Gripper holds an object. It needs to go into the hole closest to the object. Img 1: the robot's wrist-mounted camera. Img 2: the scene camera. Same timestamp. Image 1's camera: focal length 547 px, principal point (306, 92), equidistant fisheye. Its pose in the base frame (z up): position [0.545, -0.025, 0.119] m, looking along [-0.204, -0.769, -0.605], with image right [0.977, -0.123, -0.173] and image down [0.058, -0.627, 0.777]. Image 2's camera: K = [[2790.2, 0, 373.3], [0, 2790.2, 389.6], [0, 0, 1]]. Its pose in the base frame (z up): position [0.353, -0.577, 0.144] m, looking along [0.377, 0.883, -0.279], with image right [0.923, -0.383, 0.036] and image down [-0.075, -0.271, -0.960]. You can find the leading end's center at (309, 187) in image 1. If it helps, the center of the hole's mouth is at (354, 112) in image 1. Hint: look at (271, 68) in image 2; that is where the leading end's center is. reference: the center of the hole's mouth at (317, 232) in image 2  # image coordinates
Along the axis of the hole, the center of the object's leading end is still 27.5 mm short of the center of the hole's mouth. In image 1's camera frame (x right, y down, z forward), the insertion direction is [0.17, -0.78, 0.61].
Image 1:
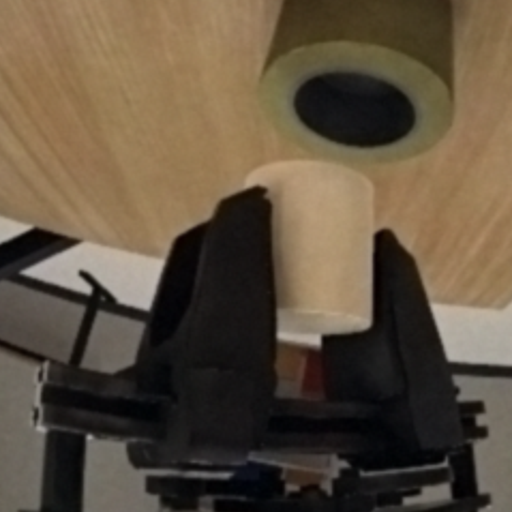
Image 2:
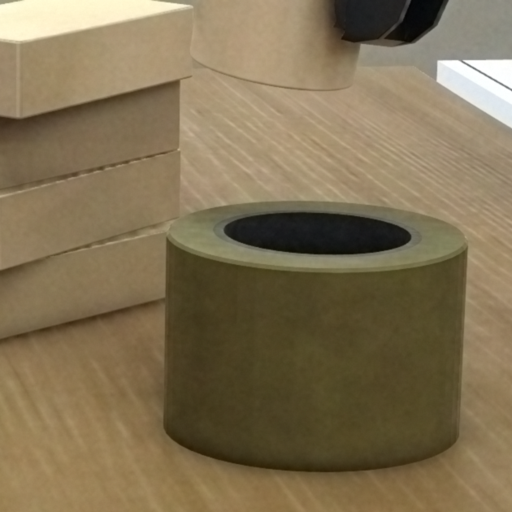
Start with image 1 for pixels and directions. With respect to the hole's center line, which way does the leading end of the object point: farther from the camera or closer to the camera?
Closer
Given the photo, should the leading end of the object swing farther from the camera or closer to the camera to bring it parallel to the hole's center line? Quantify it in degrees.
4.0 deg farther
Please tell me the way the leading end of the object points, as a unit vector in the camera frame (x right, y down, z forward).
[0.05, -0.83, 0.55]
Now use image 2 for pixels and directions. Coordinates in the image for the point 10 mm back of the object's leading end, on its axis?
(281, 11)
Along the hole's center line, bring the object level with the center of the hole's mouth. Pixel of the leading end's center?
(267, 224)
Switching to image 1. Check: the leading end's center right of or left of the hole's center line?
Left
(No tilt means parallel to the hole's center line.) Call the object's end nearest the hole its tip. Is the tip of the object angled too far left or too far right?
Too far left
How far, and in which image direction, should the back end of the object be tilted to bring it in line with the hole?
7.2° to the left
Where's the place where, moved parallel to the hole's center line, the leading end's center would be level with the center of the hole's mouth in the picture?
(328, 91)
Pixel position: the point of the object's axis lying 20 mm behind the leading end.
(305, 273)
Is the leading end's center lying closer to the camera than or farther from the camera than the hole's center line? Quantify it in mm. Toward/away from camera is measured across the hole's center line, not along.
7.0 mm closer
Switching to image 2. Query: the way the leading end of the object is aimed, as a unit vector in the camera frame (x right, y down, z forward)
[-0.17, 0.93, 0.31]
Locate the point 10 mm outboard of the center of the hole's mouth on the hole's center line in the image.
(319, 176)
